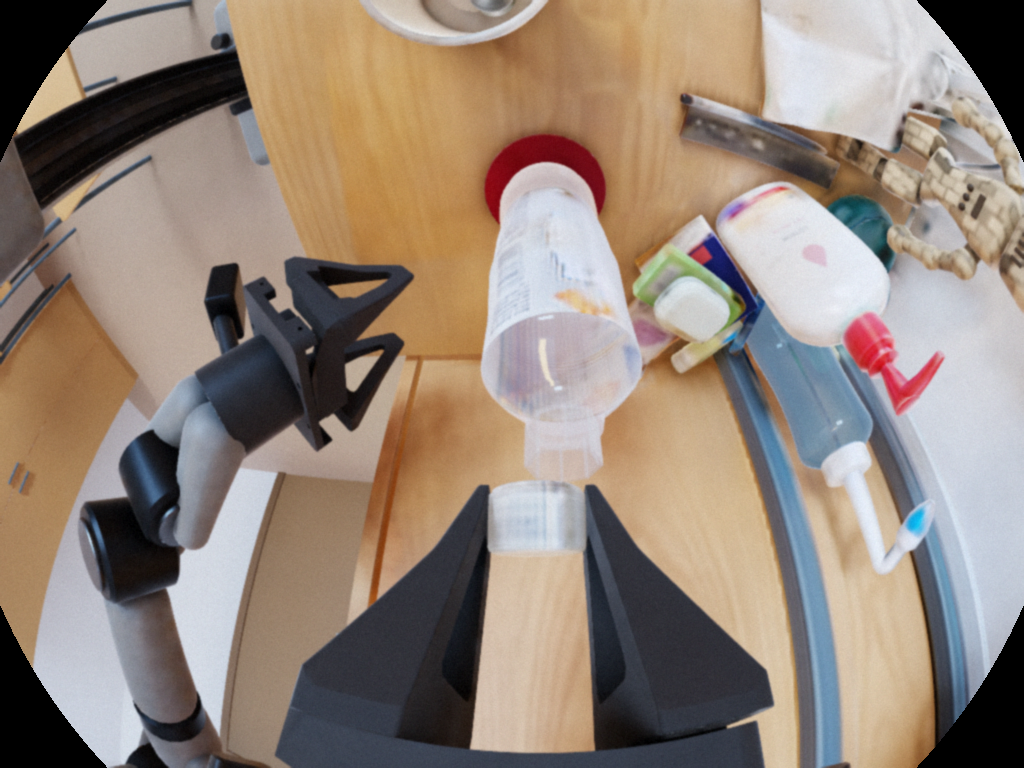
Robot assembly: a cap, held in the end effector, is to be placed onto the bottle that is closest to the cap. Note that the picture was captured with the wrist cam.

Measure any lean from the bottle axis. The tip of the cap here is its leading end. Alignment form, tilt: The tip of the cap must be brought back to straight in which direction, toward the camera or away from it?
The tip must be brought back 11° away from the camera.
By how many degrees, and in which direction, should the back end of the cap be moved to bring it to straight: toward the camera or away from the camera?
11°, toward the camera
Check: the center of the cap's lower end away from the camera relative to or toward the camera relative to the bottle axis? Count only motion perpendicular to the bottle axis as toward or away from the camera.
Away
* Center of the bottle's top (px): (563, 466)
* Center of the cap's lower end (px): (536, 491)
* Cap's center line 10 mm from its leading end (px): (536, 523)
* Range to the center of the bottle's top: 11.8 cm
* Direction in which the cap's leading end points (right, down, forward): [0.01, -0.87, 0.50]
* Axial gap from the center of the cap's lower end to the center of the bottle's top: 6.5 mm
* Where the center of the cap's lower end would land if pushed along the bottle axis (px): (536, 472)
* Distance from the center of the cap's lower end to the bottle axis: 9.0 mm
